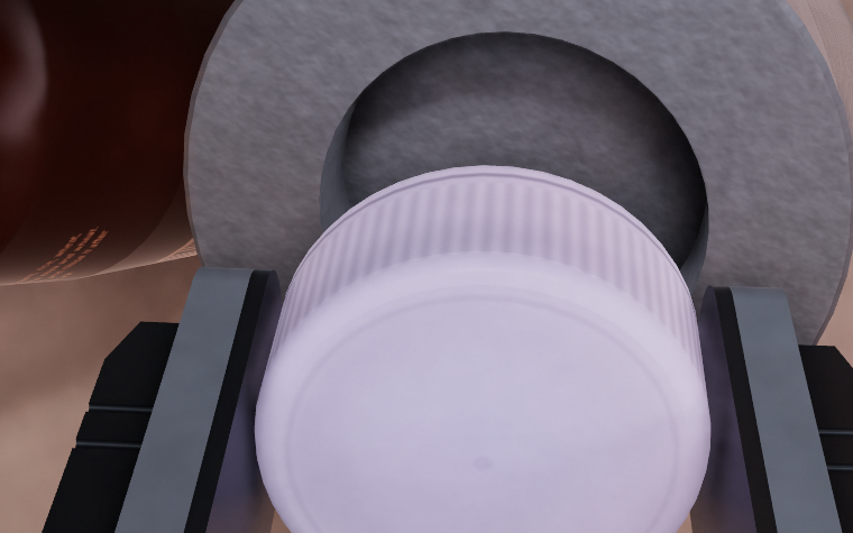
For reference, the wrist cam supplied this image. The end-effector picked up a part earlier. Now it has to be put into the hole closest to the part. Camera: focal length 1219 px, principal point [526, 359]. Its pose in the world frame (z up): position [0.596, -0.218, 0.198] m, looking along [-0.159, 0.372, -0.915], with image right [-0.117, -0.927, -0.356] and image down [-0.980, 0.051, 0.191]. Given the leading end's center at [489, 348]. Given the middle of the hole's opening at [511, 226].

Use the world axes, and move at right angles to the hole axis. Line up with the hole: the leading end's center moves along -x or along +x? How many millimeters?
6 mm +x
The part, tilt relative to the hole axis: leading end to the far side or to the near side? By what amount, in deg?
1° to the near side
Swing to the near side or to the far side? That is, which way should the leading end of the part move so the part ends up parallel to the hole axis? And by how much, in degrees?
1° to the far side
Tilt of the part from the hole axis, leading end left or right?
left
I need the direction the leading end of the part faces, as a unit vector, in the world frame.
[0.42, 0.29, -0.86]
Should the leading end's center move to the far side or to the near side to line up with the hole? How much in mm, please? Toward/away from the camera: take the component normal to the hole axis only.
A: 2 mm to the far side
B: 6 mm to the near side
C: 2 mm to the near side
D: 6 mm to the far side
B
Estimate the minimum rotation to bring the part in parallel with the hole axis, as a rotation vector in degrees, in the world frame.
[-6, 5, -1]
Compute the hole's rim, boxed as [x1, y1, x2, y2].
[319, 32, 708, 391]
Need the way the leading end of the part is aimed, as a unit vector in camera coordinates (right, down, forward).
[-0.01, -0.56, 0.83]
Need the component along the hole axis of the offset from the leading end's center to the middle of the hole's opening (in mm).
16
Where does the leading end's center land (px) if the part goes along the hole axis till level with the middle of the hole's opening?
[508, 277]
